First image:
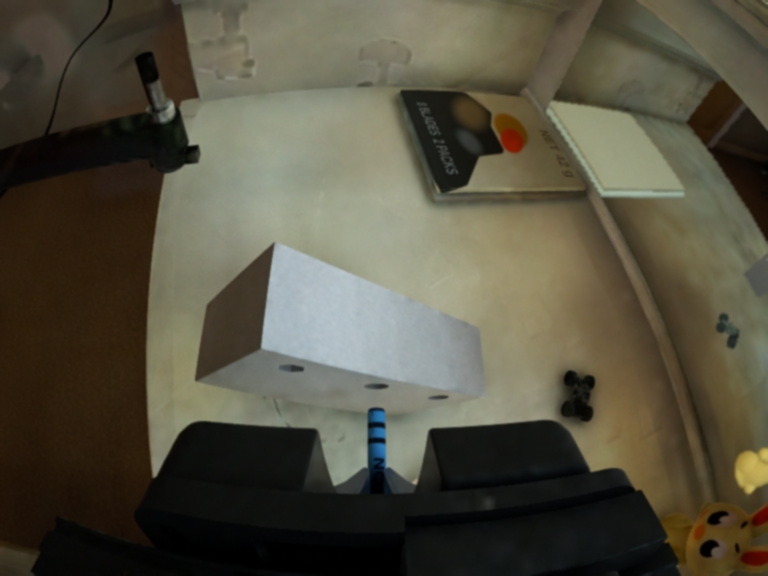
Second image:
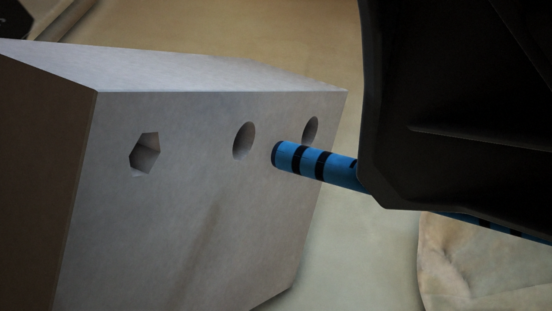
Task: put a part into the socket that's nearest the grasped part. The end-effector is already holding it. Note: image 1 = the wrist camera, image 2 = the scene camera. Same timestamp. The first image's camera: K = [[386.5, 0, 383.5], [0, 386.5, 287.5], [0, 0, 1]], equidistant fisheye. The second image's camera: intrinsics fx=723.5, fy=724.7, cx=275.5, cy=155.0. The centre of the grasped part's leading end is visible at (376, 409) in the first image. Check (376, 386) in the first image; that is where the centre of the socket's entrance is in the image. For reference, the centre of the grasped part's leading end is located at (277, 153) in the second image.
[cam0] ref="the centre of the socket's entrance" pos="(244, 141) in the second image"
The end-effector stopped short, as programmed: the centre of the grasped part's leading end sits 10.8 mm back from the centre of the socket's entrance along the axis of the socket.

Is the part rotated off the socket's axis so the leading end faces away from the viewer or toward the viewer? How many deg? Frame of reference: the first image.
away, 9 degrees

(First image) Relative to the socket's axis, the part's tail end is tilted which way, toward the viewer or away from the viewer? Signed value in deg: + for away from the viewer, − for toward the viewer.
-9

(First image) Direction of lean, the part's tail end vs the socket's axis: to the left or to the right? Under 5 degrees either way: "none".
none

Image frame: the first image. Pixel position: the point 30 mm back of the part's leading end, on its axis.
(376, 475)

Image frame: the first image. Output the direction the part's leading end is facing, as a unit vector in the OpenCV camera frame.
[-0.01, -0.81, 0.59]

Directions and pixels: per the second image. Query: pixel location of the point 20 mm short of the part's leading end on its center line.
(343, 171)

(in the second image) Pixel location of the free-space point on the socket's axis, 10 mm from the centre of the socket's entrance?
(275, 153)

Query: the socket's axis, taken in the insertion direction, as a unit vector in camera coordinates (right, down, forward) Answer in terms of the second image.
[-0.86, -0.32, 0.40]

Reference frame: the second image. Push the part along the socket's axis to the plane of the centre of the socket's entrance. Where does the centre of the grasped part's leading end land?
(243, 141)

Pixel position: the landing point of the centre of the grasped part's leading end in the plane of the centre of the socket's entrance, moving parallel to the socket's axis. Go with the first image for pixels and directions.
(376, 386)
